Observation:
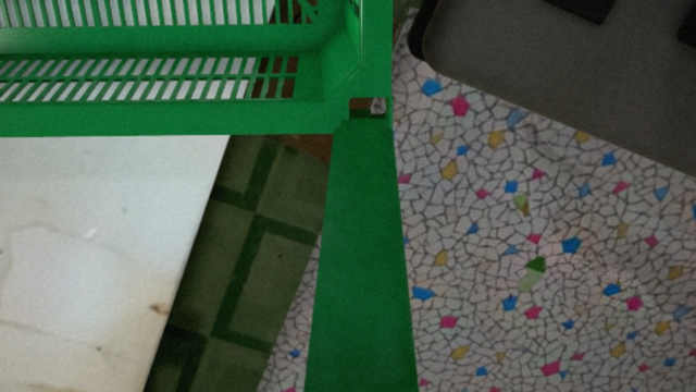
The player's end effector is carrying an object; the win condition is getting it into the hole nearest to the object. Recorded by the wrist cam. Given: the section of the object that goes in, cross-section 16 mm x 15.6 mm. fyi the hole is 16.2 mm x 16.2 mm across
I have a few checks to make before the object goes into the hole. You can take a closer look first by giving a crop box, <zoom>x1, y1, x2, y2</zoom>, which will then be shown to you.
<zoom>270, 50, 470, 250</zoom>
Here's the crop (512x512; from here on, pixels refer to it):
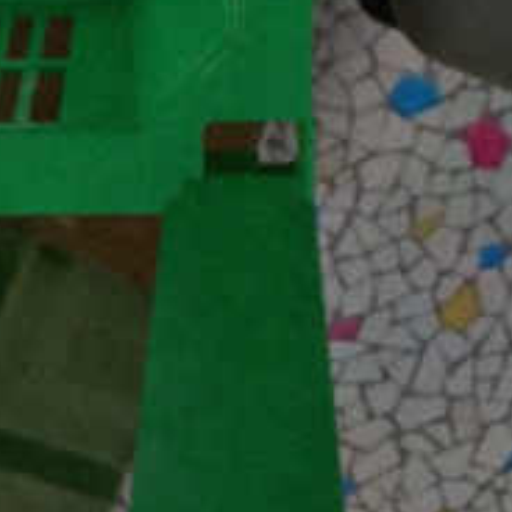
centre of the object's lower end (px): (242,229)
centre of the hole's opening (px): (254,170)
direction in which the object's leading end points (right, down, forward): [0.02, -0.46, 0.89]
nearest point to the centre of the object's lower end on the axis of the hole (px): (260,259)
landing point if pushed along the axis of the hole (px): (238,143)

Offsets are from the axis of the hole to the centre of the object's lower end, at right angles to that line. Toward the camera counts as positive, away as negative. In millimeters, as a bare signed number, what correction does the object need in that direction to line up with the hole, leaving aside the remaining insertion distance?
-5

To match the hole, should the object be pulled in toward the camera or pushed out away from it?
Pushed out

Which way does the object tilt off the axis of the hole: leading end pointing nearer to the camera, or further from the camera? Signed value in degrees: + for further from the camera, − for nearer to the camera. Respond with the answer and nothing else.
0

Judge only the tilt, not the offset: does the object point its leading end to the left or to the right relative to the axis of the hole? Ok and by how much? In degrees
right, 1 deg
